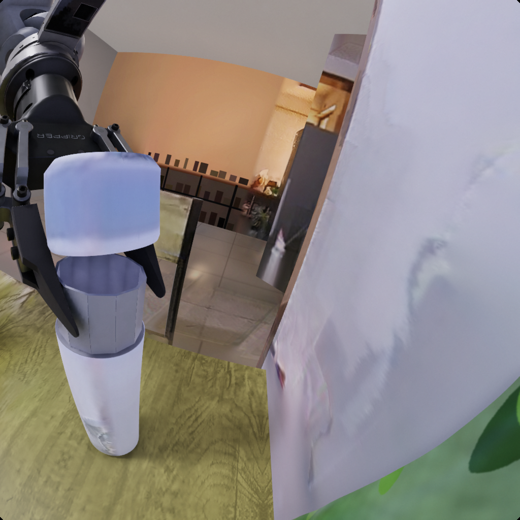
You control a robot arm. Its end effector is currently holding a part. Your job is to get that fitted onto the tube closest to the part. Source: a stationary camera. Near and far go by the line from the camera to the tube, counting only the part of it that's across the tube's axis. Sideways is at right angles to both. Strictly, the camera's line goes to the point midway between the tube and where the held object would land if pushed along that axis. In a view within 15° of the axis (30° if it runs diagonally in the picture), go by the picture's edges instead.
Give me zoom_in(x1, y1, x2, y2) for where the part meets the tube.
zoom_in(20, 90, 270, 340)
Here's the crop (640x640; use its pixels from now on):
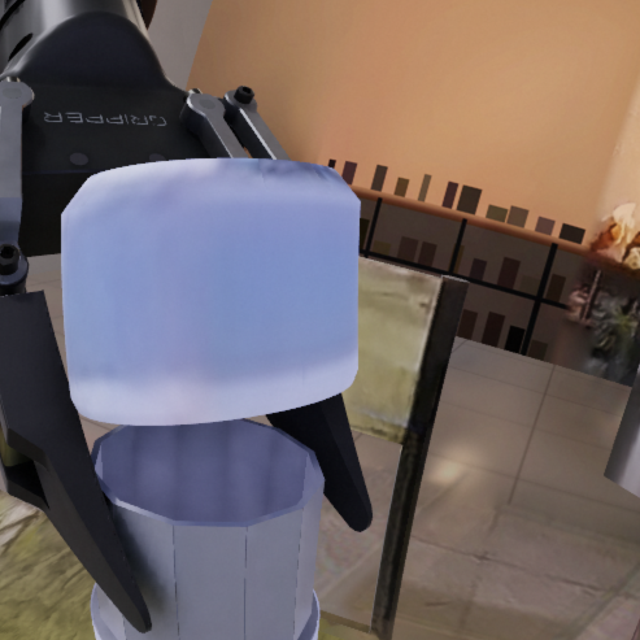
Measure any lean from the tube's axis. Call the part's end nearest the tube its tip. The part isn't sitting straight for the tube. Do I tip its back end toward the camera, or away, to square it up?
Toward
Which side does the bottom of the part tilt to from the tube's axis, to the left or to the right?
right
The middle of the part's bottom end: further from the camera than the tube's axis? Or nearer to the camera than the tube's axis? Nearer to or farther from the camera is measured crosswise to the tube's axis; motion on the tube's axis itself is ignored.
nearer
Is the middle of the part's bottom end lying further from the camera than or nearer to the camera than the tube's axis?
nearer
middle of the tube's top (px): (205, 460)
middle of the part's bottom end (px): (214, 385)
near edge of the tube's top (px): (203, 528)
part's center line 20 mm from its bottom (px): (210, 266)
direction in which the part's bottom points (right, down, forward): [-0.07, 0.96, 0.28]
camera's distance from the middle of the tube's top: 12.4 cm
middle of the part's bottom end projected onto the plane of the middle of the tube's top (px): (208, 466)
